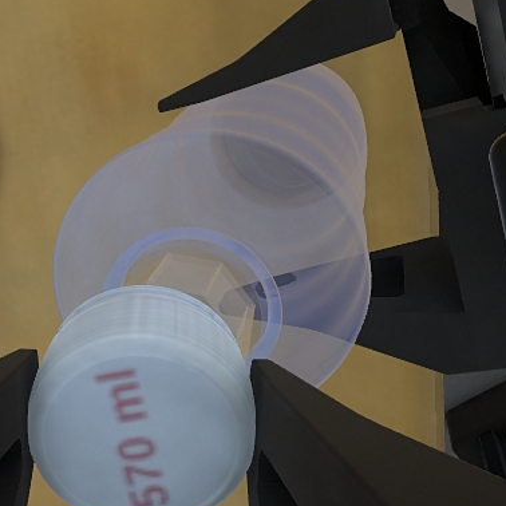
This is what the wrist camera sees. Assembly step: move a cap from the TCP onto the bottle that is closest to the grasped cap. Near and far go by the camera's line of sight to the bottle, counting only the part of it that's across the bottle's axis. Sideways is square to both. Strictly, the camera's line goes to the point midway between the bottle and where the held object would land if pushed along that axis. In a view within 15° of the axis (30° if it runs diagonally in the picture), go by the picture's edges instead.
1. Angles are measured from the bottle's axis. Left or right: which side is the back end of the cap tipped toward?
Right

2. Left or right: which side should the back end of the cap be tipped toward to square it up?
Left

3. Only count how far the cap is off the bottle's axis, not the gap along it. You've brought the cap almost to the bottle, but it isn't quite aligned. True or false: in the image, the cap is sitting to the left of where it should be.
True

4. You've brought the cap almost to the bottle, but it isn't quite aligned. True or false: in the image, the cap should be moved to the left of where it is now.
False

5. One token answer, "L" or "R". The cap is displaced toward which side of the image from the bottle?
L

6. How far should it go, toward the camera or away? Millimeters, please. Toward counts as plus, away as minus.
-2.5 mm

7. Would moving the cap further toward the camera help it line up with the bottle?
No
